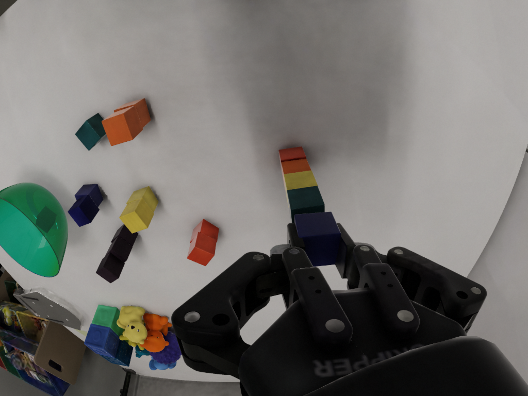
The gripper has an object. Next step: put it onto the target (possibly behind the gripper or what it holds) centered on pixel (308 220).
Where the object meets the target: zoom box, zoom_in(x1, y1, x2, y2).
zoom_in(240, 160, 360, 280)
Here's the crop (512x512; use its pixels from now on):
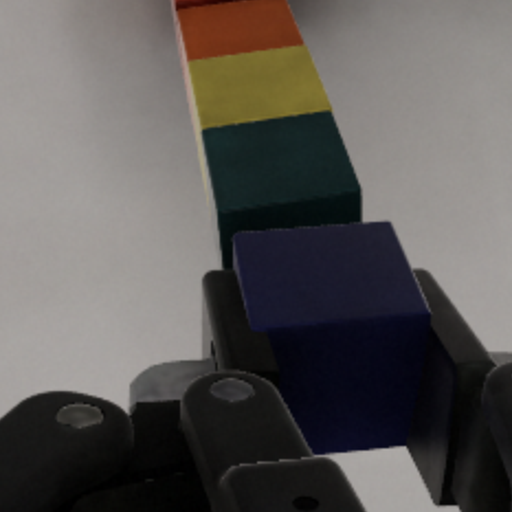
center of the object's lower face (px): x=311, y=291
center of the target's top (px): x=293, y=256
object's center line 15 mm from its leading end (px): x=327, y=347
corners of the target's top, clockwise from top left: x=215, y=210, x=363, y=188, x=363, y=298, x=227, y=319
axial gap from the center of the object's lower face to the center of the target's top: 15 mm
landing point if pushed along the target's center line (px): x=294, y=232
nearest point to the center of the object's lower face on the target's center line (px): x=309, y=315

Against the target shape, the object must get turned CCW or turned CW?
CCW

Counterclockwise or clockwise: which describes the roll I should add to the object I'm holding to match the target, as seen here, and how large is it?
Counterclockwise, 4°.

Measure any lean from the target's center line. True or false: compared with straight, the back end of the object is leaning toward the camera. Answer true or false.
true

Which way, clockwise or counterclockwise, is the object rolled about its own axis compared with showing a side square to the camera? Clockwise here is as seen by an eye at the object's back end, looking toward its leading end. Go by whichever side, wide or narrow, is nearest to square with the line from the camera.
clockwise

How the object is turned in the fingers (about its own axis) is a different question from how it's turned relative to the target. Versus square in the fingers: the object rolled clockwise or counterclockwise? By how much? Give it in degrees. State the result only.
5° counterclockwise

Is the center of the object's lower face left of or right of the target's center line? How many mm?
1 mm right

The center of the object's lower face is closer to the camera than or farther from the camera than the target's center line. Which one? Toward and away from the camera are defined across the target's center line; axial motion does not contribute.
closer

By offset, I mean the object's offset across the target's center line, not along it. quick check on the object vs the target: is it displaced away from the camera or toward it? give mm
toward the camera, 5 mm
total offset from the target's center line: 6 mm
